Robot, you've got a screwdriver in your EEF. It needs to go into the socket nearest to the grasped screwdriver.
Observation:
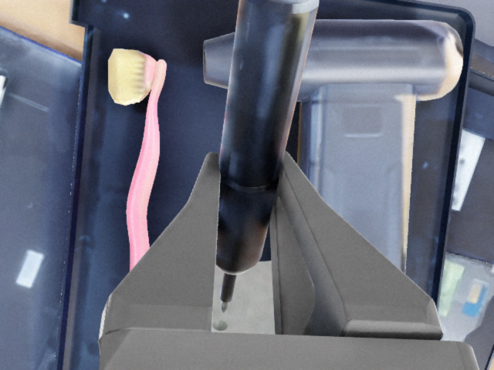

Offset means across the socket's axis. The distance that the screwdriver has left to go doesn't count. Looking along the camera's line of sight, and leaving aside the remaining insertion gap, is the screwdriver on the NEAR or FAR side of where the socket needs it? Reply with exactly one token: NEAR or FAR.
FAR

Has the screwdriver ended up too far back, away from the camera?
Yes

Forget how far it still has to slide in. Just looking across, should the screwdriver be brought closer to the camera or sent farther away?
closer

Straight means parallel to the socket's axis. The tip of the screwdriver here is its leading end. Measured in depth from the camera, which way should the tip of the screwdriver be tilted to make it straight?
Toward the camera
